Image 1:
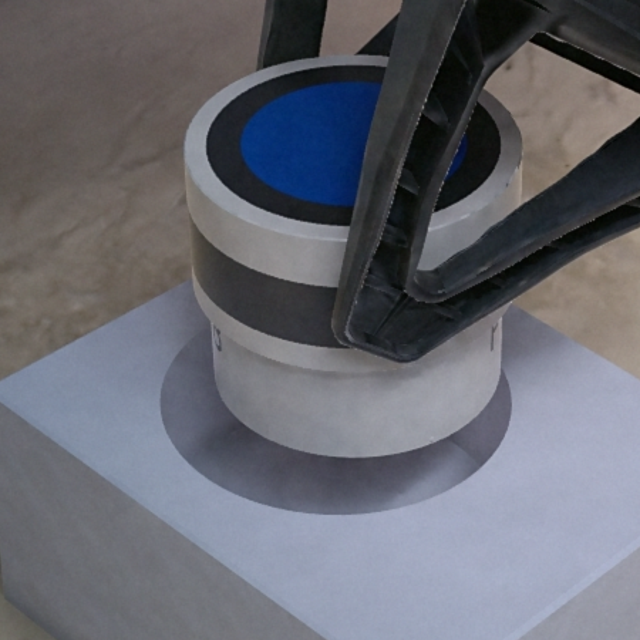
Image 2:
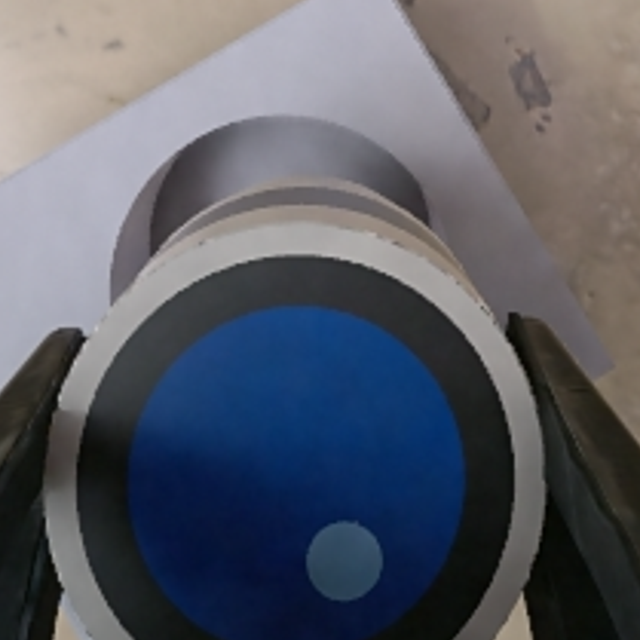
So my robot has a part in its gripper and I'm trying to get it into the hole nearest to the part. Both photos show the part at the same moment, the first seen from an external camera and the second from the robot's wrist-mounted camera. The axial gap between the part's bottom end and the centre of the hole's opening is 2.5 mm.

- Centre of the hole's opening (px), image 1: (337, 396)
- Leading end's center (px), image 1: (358, 365)
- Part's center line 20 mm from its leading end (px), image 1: (356, 272)
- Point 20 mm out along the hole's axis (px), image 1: (339, 303)
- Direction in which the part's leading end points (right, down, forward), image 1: [-0.06, 0.79, 0.61]
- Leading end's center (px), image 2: (306, 320)
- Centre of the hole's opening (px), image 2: (282, 287)
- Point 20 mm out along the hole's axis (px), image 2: (273, 336)
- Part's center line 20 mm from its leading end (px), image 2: (303, 371)
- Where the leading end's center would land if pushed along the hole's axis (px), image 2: (307, 314)
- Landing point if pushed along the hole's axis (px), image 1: (358, 377)
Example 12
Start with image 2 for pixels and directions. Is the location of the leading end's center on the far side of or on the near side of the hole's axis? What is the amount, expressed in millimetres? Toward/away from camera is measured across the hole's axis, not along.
Far side, 4.1 mm
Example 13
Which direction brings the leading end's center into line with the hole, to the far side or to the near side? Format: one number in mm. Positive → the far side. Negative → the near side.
-4.1
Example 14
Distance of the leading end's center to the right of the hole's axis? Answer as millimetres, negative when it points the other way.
4.9
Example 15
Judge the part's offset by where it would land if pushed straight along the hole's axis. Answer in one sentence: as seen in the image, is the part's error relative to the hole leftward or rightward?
Its error is rightward.
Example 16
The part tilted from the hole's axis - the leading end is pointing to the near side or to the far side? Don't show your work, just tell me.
Far side
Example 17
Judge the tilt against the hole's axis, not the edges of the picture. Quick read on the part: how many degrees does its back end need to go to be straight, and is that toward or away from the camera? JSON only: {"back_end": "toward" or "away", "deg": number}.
{"back_end": "away", "deg": 2}
